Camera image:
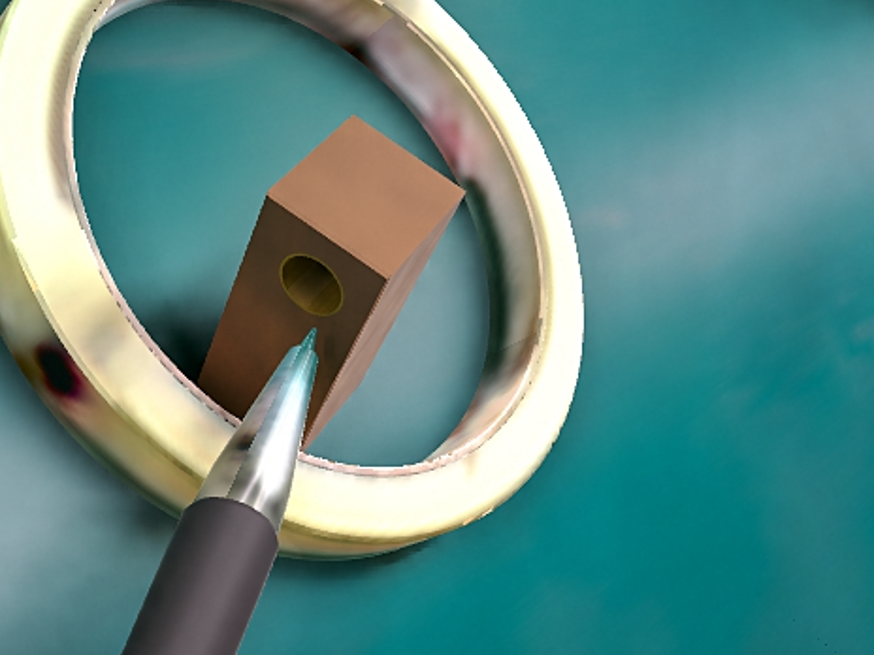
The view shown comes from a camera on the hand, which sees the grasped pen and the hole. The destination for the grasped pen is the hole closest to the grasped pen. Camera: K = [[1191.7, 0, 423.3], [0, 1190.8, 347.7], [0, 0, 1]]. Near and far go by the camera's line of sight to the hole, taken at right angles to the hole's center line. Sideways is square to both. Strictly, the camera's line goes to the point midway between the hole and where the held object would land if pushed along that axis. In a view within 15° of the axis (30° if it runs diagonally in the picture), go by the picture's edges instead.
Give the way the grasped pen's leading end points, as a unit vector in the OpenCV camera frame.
[0.23, -0.71, 0.67]
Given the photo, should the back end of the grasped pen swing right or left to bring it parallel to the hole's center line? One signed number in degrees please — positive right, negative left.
-15
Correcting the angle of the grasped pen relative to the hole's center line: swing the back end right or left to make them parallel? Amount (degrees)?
Left, 15 deg
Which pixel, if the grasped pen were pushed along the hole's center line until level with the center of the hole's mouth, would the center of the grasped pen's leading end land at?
(328, 314)
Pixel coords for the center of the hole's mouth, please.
(311, 285)
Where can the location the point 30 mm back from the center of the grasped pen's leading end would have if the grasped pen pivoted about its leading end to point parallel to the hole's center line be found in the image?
(142, 518)
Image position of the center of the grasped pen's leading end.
(314, 329)
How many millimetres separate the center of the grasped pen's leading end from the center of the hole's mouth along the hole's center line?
2.9 mm
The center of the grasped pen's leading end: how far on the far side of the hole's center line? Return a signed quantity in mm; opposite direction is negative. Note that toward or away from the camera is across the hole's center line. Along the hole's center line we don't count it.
1.7
